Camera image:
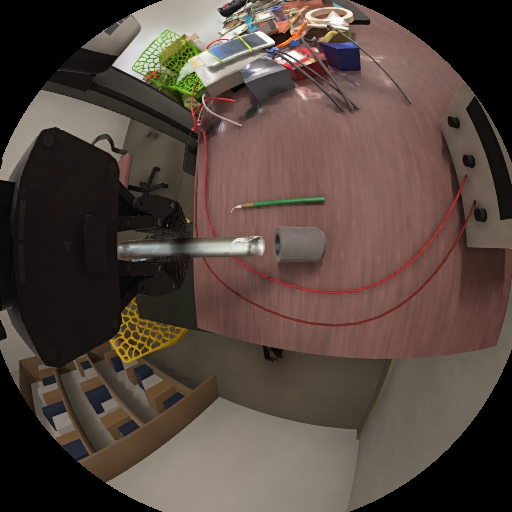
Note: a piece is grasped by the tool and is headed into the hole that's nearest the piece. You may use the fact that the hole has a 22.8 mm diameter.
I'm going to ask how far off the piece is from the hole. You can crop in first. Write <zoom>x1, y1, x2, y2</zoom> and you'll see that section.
<zoom>180, 190, 310, 320</zoom>
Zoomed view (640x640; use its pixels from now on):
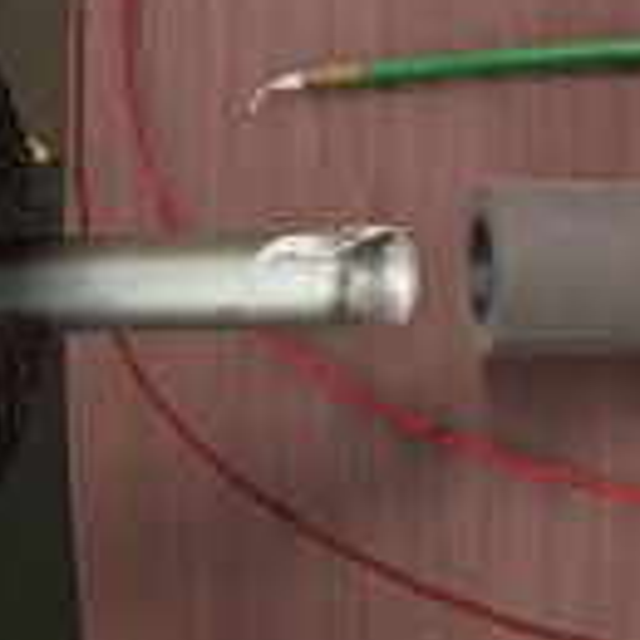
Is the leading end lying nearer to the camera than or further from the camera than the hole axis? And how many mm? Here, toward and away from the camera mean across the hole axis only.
Hard to tell from this view: somewhere between 19 mm nearer and 2 mm further. I'd look again from closer, or from another side.
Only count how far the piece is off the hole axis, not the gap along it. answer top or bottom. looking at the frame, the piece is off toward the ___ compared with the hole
bottom
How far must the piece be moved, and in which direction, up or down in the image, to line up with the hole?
2 mm up
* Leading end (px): (411, 277)
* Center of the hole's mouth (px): (479, 268)
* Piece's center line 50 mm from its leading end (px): (183, 281)
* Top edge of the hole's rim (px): (479, 219)
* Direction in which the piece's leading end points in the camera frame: [0.99, -0.02, 0.14]
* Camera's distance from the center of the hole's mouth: 21.8 cm
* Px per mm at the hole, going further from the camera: 1.0
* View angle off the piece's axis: 80 deg
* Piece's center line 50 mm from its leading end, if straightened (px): (183, 279)
